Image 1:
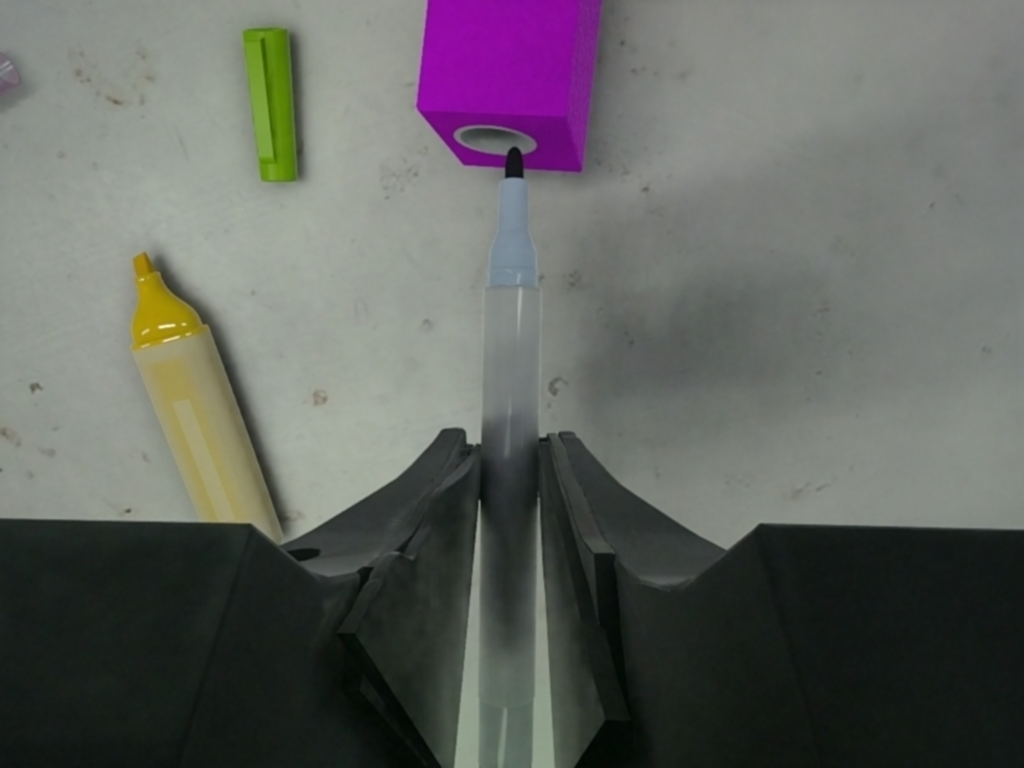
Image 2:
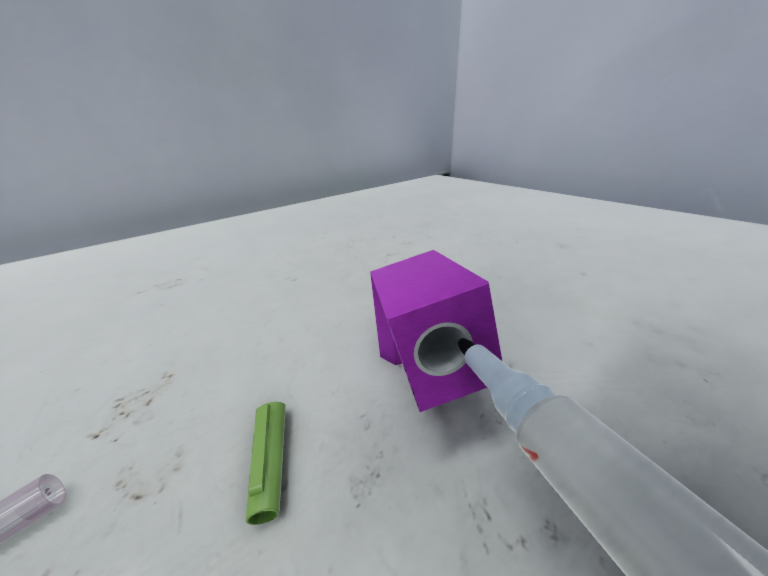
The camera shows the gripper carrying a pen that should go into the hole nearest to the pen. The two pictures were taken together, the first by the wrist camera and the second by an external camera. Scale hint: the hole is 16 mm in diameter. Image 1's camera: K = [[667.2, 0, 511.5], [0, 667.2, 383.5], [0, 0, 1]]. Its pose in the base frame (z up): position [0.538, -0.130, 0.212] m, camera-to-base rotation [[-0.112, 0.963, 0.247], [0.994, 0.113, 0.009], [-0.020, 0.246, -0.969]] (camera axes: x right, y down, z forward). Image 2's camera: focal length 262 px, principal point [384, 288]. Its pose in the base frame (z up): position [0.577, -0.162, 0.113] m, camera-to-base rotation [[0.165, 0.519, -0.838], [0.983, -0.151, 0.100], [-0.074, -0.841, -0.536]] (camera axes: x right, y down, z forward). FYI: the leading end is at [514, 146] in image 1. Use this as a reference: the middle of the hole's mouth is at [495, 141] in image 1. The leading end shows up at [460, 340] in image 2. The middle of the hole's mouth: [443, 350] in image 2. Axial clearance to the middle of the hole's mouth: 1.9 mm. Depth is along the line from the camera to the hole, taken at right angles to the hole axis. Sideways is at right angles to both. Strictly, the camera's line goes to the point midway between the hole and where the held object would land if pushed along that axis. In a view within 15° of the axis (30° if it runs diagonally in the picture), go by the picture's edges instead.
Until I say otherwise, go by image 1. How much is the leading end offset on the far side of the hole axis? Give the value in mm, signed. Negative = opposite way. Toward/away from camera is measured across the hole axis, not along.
-3.8
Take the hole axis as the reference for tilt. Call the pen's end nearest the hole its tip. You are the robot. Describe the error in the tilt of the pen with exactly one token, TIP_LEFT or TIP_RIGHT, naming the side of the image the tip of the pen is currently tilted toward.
TIP_LEFT
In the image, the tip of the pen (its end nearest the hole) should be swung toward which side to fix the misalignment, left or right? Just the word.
right
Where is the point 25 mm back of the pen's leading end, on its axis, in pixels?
[512, 261]
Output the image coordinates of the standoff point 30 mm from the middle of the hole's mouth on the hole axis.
[480, 274]
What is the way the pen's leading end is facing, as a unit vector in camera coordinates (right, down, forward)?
[0.02, -1.00, -0.03]
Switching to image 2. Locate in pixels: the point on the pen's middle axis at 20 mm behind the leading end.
[506, 384]
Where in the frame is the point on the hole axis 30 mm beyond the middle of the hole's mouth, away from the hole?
[498, 433]
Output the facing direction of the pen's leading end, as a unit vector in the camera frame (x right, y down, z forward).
[-0.24, -0.31, 0.92]
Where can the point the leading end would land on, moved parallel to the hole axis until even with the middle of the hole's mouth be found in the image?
[457, 337]
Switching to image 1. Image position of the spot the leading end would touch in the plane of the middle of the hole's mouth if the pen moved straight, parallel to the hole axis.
[515, 138]
